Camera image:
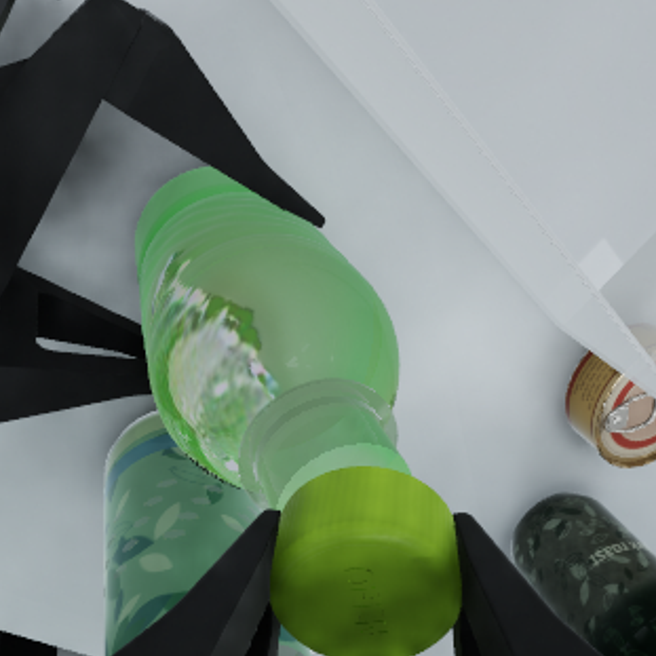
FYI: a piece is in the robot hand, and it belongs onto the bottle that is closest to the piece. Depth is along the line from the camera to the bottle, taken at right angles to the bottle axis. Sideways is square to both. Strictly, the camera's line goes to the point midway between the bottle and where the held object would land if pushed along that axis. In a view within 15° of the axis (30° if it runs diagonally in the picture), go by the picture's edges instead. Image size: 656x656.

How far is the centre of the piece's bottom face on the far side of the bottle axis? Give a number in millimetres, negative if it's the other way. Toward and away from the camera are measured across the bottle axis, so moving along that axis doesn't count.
+2.8
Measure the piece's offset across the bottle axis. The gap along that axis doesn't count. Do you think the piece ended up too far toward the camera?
No
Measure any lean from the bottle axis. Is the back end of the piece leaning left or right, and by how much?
Left, 21°
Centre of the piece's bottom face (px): (366, 536)
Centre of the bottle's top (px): (346, 504)
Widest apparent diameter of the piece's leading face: 177 px
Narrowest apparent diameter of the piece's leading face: 132 px
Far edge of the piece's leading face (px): (393, 597)
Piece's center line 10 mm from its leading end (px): (365, 584)
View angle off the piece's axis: 45°
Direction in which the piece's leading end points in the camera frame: [0.05, -0.44, 0.89]
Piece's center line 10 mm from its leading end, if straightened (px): (389, 581)
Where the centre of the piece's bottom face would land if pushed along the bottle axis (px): (354, 513)
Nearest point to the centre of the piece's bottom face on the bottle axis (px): (358, 528)
